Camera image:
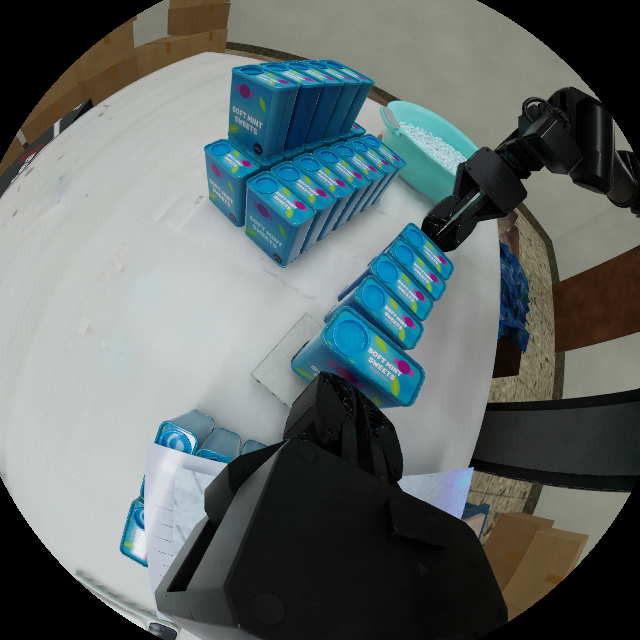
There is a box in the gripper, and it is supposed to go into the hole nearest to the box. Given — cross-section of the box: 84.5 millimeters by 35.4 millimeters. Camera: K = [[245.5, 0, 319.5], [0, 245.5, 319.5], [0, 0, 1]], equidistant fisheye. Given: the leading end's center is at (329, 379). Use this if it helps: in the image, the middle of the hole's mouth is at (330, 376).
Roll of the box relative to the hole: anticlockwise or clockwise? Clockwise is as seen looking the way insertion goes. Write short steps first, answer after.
Across its leading end, its midline runs from (297, 354) to (359, 402)
Matched to the hole, that would run from (298, 353) to (359, 403)
So it's rolled about 2° anticlockwise
=> Anticlockwise
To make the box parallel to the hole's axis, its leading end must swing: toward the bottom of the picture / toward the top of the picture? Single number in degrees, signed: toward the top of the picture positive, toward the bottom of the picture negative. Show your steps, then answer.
Leading end at (329, 379)
50 mm back along its center line: (349, 370)
If it were straight, that would be at (348, 378)
The difference has a component of 7.5 px toward the top of the picture
At about 1.16 px/mm, that's 7.5 / 1.16 = 6.5 mm
Its tail end leans asin(6.5 / 50) = 7° that way, so its leading end points toward the bottom of the picture
=> 7
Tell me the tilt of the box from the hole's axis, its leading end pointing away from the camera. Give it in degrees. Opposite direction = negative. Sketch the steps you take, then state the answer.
If it were straight, the box would be seen about 19° from end-on
It's seen about 22° from end-on
Its tail end leans 22 - 19 = 3° further from the camera, so its leading end points nearer to the camera
=> -3
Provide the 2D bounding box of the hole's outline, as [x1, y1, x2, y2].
[287, 336, 368, 415]
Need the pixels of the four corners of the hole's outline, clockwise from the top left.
(310, 336), (368, 387), (348, 415), (287, 364)
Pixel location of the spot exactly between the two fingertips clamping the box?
(344, 386)
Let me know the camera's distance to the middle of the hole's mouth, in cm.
26.9 cm
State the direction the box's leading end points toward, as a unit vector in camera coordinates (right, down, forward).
[-0.31, 0.37, 0.88]
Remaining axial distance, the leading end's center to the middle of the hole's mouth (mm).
Can't tell exactly from this far: roughly 0 to 16 mm. A closer look would help.
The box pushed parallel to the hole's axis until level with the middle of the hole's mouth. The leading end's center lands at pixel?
(326, 379)
